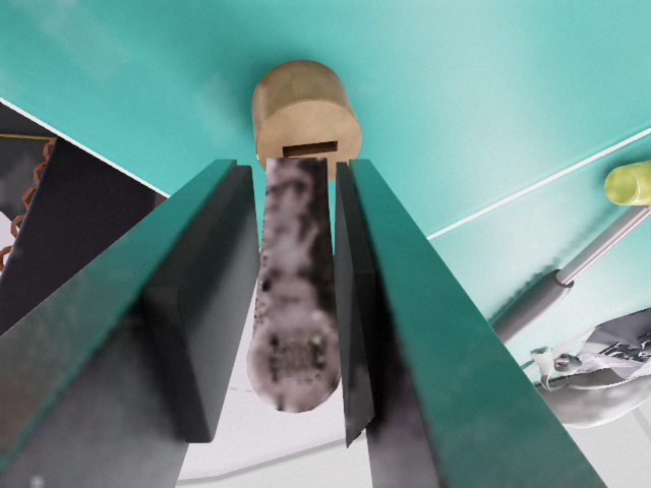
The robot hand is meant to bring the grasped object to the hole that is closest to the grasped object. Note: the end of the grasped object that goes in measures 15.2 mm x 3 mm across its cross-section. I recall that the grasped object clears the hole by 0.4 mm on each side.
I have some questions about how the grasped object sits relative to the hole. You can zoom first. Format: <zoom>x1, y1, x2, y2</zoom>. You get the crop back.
<zoom>100, 0, 500, 400</zoom>
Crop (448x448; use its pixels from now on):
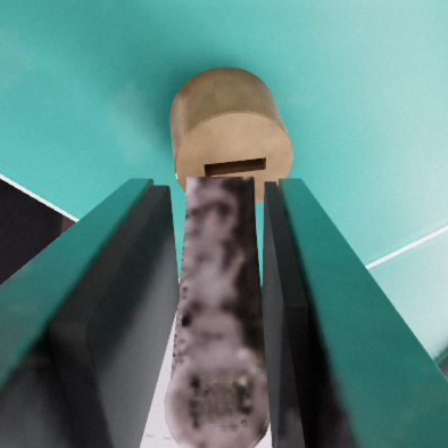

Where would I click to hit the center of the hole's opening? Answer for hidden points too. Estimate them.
[235, 167]

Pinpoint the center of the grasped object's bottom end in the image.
[220, 179]

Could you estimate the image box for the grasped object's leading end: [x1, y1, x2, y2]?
[186, 175, 254, 182]

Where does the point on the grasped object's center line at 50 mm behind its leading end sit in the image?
[218, 426]

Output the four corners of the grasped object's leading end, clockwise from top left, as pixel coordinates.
[186, 175], [254, 175], [254, 182], [188, 182]

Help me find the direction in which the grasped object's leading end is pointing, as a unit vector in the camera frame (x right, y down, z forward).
[-0.02, -0.96, 0.28]

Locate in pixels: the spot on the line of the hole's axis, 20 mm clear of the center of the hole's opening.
[249, 223]

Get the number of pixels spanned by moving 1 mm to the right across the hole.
3.9

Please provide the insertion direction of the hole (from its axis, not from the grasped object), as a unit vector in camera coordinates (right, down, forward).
[-0.18, -0.80, 0.57]

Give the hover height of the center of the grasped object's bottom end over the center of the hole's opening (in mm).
14.6 mm

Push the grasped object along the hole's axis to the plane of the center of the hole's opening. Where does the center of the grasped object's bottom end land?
[212, 138]

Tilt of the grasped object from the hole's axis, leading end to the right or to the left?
right

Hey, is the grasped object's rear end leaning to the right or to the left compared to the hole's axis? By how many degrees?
left, 11 deg

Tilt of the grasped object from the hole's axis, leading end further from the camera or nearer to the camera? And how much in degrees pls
nearer, 19 deg

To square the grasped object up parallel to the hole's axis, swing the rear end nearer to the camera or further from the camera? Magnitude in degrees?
nearer, 19 deg

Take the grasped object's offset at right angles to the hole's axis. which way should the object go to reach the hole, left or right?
right

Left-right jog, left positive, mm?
-4.0 mm

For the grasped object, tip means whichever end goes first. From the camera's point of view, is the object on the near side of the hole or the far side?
The near side.

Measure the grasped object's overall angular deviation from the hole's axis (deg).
22 deg
